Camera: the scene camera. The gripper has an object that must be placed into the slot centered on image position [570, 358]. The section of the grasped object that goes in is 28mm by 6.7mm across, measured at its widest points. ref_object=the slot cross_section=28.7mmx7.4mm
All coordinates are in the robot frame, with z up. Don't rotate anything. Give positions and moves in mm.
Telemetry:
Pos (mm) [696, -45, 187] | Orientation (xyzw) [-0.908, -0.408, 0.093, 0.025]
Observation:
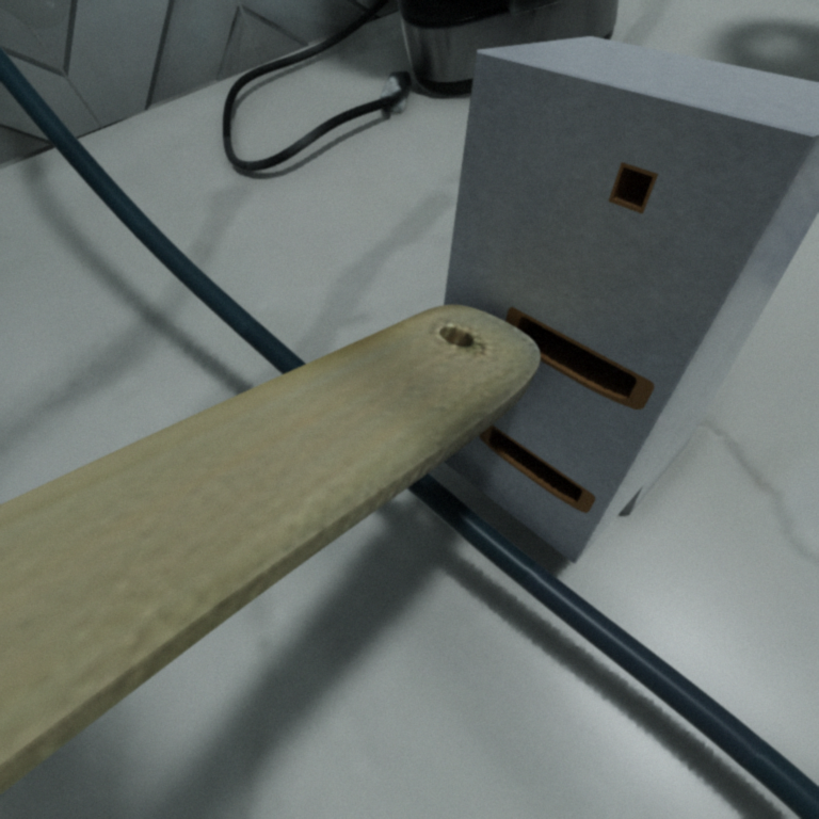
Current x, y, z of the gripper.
[696, -45, 187]
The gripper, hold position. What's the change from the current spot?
[0, 0, 0]
